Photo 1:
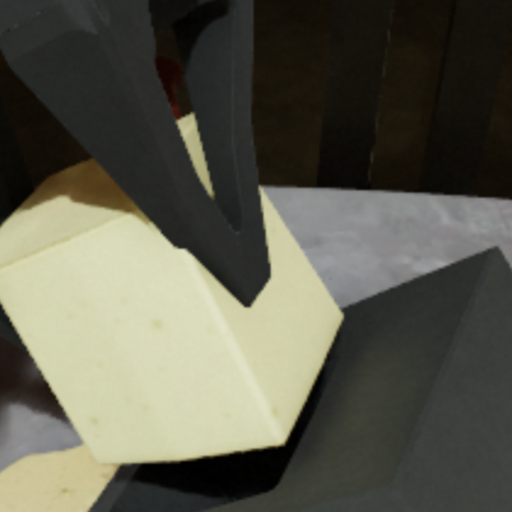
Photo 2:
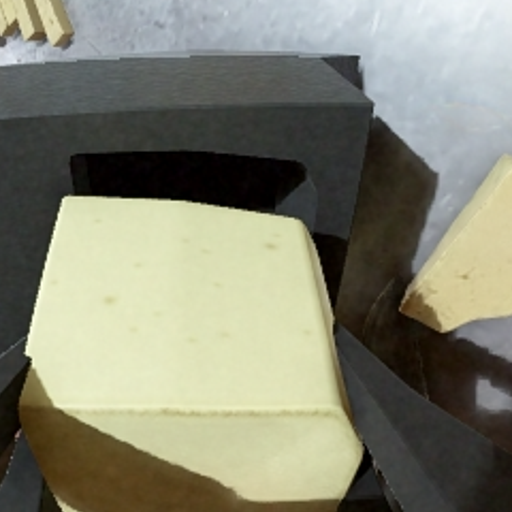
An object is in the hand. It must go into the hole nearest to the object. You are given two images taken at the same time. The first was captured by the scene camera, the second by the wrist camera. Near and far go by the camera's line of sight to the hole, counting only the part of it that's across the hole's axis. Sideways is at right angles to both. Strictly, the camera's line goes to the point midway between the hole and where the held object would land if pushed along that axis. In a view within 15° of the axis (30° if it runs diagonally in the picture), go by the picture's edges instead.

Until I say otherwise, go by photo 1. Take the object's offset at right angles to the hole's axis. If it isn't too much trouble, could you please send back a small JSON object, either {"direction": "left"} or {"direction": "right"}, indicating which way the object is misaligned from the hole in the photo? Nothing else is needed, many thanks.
{"direction": "right"}
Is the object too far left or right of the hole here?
right
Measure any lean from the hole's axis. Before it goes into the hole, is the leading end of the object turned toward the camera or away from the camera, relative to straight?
away
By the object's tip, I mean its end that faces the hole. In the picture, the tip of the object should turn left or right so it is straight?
right
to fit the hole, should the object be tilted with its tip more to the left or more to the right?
right
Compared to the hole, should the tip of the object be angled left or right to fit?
Right.
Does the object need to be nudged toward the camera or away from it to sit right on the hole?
Toward it
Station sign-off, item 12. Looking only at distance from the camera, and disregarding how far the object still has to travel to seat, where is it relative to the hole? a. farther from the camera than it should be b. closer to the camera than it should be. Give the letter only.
a
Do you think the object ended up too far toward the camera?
No
